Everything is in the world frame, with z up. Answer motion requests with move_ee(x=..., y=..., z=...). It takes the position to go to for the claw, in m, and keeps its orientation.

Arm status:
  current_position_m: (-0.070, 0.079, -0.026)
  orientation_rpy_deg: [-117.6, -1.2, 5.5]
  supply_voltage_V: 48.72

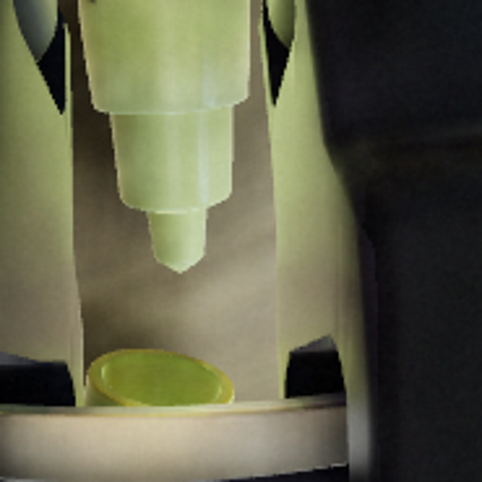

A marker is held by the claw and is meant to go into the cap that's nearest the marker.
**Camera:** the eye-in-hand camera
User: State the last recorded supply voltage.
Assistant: 48.72 V
